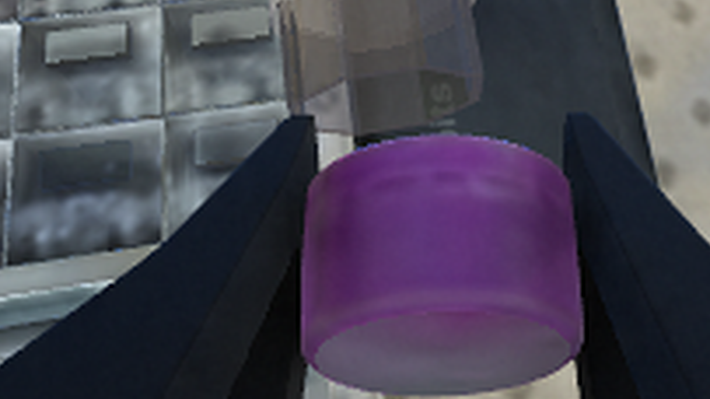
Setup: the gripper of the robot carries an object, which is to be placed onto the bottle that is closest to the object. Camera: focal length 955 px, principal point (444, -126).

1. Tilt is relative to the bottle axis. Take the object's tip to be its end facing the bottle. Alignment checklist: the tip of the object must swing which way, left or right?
left
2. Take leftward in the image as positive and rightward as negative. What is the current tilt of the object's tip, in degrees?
-7°
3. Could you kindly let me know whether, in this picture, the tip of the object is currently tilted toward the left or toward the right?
The tip is tilted toward the right.
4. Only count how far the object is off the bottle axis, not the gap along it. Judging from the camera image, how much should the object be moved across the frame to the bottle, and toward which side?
4.3 mm toward the left
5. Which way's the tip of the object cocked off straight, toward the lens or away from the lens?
Away
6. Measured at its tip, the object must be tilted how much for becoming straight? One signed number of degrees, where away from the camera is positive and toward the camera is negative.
-13°
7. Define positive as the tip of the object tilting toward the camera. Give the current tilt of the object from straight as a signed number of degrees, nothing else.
-13
